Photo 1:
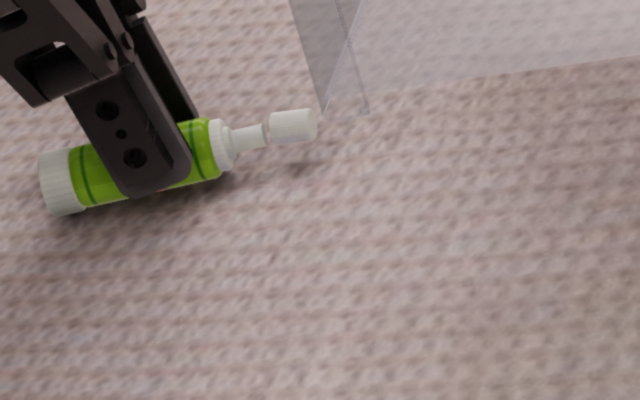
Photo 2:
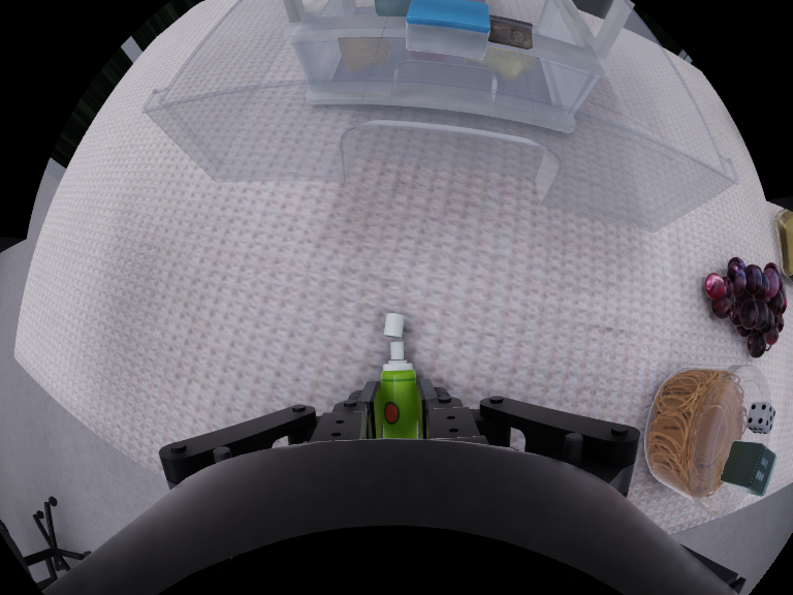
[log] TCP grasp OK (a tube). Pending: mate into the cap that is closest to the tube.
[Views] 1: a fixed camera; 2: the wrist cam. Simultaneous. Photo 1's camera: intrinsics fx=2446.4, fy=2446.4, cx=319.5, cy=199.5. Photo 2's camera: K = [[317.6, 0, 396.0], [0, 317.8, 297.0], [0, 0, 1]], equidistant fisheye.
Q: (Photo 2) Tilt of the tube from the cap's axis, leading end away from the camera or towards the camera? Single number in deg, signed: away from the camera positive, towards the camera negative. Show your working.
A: If it were straight, the tube would be seen about 86° from end-on
It's seen about 87° from end-on
Its rear end leans 87 - 86 = 1° away from the camera, so its leading end points towards the camera
Answer: -1
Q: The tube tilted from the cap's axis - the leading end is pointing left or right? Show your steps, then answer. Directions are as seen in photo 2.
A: Leading end at (396, 342)
30 mm back along its center line: (399, 400)
If it were straight, that would be at (388, 400)
The difference has a component of 11.0 px right
At about 1.99 px/mm, that's 11.0 / 1.99 = 5.5 mm
Its rear end leans asin(5.5 / 30) = 11° that way, so its leading end points left
Answer: left
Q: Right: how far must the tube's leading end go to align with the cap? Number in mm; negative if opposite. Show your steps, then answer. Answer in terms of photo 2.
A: Leading end at (396, 342), cap at (392, 336)
Gap along the axis ≈ 2.4 mm
Pushed straight in, it lands at (397, 337)
Its miss has a component of 5.0 px right
Scale that way ≈ 1.97 px/mm
Offset = 5.0 / 1.97 = 2.5 mm
Answer: -2.5
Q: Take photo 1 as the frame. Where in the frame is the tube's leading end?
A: (264, 134)
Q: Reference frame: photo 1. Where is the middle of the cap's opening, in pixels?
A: (274, 128)
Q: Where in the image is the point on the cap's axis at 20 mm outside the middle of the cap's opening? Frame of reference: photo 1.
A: (208, 137)
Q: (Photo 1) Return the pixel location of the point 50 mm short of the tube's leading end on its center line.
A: (94, 174)
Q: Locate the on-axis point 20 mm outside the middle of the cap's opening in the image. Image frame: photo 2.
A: (386, 375)
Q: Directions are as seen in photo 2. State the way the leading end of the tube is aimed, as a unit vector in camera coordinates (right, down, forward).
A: [-0.04, -0.98, 0.19]
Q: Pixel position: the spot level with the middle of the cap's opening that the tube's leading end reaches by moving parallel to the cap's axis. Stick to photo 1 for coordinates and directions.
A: (272, 133)
